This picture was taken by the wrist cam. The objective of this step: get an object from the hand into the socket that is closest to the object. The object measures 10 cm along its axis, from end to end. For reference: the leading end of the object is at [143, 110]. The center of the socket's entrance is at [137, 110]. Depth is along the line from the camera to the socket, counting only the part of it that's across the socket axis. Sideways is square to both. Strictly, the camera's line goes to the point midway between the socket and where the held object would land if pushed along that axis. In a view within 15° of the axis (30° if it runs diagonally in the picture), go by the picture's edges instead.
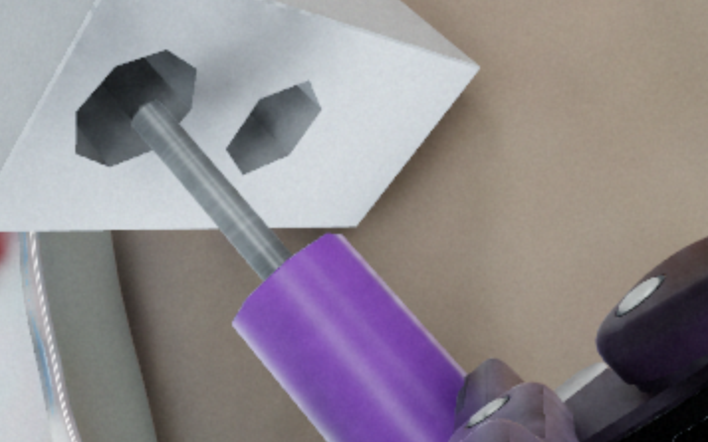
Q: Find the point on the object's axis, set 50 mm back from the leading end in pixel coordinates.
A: [348, 349]
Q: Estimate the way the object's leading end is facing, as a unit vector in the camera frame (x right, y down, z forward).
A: [-0.63, -0.72, 0.29]
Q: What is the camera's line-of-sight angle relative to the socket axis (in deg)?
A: 53°
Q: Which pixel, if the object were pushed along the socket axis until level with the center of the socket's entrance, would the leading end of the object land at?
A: [139, 106]
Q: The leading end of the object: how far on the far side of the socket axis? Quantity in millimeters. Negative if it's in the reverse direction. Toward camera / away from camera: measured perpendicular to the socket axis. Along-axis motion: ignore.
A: -0.4
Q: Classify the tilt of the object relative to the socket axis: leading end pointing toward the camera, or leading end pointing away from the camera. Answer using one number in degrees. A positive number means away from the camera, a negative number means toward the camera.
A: -12
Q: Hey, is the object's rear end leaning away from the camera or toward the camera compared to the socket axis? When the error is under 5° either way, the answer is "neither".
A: Away
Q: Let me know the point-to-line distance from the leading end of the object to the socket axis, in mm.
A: 0.9 mm
